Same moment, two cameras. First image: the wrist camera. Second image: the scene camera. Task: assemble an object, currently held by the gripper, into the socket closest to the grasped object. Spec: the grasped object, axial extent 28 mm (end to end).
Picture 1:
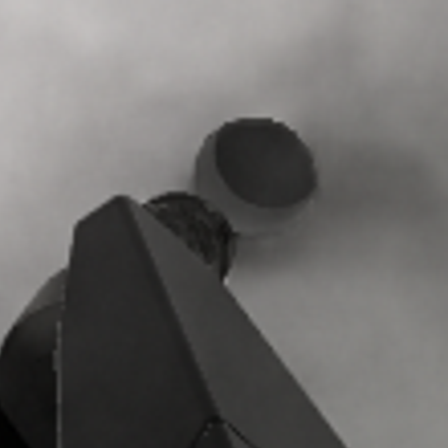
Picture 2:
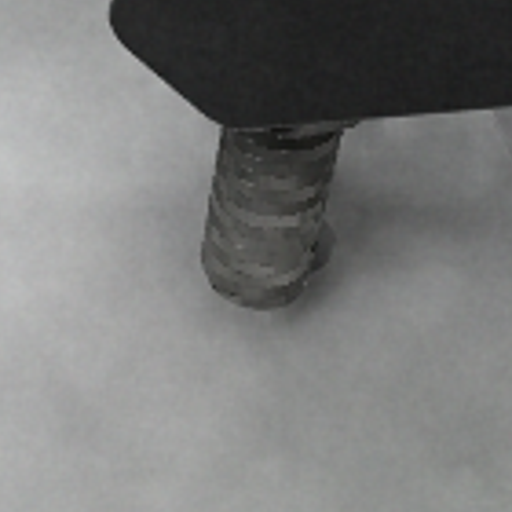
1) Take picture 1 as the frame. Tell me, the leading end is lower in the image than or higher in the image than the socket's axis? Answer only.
lower

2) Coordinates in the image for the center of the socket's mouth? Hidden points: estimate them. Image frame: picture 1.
(254, 176)

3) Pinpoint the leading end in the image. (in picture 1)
(182, 242)

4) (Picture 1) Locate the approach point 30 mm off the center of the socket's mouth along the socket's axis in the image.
(188, 275)

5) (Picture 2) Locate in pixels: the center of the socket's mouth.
(278, 235)

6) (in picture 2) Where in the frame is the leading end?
(254, 268)

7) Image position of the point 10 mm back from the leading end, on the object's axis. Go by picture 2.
(272, 175)

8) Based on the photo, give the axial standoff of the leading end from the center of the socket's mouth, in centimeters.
0.22 cm

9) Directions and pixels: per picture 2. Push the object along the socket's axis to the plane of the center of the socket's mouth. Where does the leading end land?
(250, 290)

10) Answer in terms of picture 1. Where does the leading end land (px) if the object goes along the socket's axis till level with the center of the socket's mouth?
(186, 235)
